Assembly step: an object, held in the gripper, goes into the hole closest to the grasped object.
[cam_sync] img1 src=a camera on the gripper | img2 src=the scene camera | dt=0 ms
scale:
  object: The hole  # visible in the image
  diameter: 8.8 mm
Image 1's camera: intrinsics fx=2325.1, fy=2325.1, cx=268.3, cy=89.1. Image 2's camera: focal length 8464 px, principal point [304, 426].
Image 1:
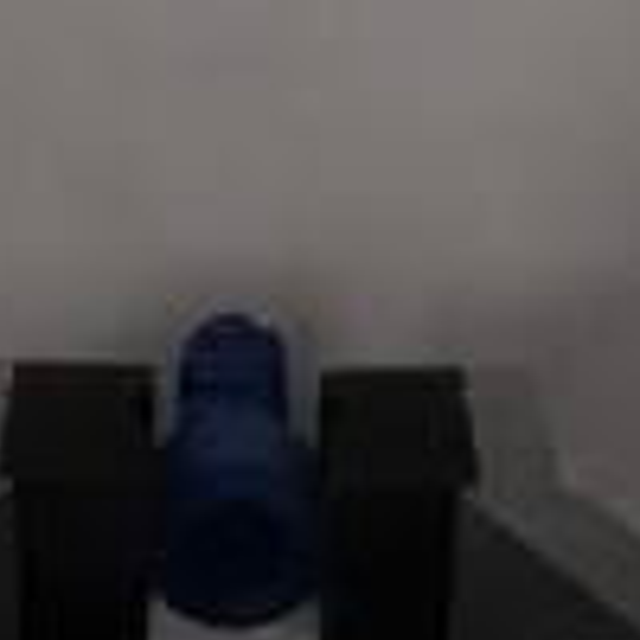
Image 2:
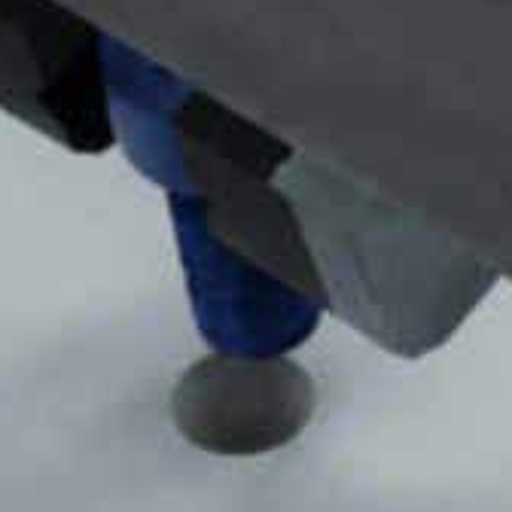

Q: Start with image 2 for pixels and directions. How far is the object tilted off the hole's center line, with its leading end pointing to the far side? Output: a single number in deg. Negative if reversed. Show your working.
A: Leading end at [259, 311]
10 mm back along its center line: [240, 218]
If it were straight, that would be at [247, 201]
The difference has a component of 14.8 px to the near side
At about 11.82 px/mm, that's 14.8 / 11.82 = 1.3 mm
Its back end leans asin(1.3 / 10) = 7° that way, so its leading end points to the far side
So: 7
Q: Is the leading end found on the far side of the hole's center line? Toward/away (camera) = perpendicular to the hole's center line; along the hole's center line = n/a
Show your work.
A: Image 2: leading end at [259, 311], hole at [242, 400]
Image 1: leading end at [234, 367], hole at [235, 369]
Let g be the gap along the axis, d the offset away from image 2's camera, and s the offset to the right in image 2
s ≈ 1.7 mm
In image 2 it looks 5.3 mm out along the axis: 0.67 g + 0.74 d = 5.3
In image 1 it looks -0.1 mm out along the axis: 0.3 g - 0.57 d - 0.76 s = -0.1
Solving: g = 6.5 mm, d = 1.3 mm
So: Yes
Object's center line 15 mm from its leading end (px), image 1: [235, 454]
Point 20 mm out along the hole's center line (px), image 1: [222, 452]
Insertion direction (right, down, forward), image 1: [0.03, -0.18, 0.98]
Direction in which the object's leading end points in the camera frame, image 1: [-0.02, -0.31, 0.95]
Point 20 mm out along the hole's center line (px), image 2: [217, 180]
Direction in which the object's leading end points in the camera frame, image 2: [0.11, 0.56, 0.82]
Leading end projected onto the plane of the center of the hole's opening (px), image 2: [267, 380]
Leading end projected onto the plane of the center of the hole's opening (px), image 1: [237, 343]
